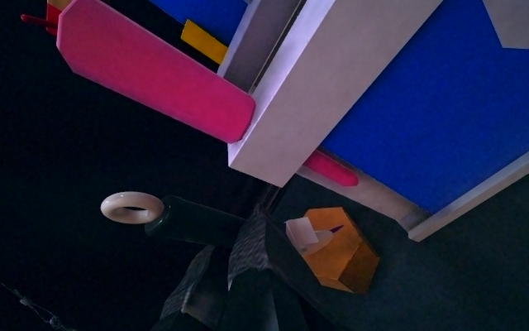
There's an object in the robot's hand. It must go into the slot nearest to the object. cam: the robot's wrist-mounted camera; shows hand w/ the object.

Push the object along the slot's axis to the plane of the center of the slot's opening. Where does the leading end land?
(323, 259)

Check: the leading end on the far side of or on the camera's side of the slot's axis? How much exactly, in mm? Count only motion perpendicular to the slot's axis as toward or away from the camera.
12.7 mm to the camera's side

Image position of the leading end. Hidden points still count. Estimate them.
(314, 251)

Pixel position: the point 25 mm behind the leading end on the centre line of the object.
(297, 247)

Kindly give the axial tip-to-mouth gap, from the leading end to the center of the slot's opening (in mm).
13.8

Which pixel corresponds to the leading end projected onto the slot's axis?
(311, 229)

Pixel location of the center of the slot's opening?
(320, 237)

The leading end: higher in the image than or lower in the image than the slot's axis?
lower

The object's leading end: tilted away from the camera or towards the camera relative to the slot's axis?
away

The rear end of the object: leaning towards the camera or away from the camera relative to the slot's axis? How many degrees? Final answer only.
15° towards

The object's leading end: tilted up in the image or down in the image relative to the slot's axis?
up
